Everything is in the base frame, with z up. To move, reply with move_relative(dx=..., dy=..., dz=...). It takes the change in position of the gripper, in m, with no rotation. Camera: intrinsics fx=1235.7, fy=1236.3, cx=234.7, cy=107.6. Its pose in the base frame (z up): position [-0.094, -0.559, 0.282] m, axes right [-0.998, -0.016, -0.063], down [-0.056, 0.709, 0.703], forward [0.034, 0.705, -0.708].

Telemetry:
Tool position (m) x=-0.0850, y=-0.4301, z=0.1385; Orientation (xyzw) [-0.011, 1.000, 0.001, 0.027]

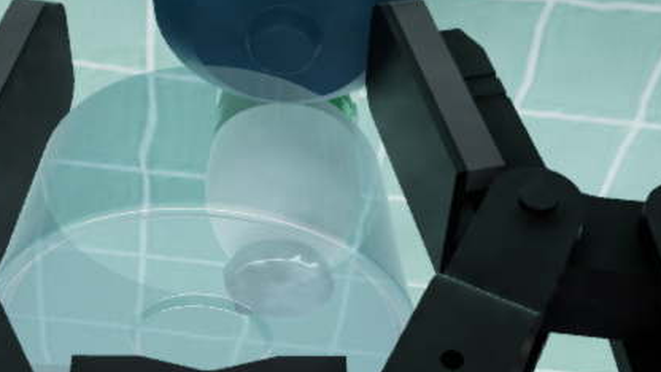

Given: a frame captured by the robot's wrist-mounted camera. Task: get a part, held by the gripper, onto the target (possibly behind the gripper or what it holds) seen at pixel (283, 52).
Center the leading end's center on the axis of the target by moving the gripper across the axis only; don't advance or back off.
move_relative(dx=-0.0089, dy=-0.0023, dz=0.0000)

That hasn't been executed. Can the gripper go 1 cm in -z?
move_relative(dx=0.0000, dy=0.0000, dz=-0.0100)

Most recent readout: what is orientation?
[-0.011, 1.000, 0.001, 0.027]
